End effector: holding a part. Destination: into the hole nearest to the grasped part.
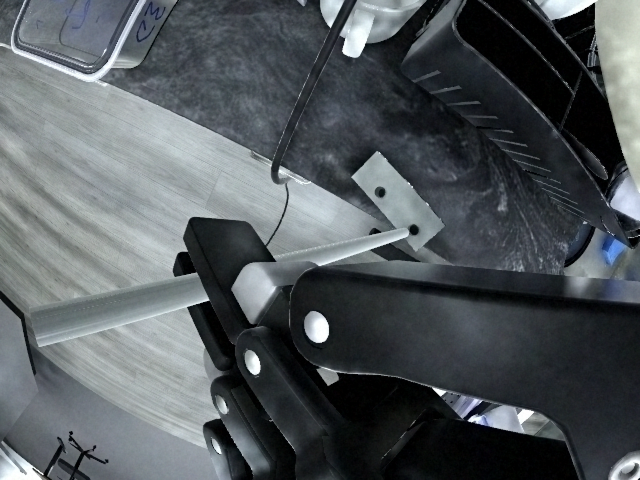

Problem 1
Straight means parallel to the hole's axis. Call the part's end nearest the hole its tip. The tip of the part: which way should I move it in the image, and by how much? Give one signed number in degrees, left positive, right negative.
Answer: 7°
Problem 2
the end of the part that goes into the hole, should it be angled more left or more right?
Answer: left
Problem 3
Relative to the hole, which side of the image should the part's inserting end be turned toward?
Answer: Left
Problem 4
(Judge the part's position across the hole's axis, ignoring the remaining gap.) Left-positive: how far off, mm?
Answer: 6.5 mm
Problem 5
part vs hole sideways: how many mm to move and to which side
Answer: 6.5 mm, right
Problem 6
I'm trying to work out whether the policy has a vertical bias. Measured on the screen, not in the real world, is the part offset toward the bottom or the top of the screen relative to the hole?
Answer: Bottom
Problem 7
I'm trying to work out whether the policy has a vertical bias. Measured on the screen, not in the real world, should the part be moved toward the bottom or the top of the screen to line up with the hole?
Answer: Top
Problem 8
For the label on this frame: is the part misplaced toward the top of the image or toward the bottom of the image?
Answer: Bottom
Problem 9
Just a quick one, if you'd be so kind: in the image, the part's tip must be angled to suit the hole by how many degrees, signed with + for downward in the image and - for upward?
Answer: +2°
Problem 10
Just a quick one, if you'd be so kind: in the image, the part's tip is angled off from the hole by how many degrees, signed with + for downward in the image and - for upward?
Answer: -2°
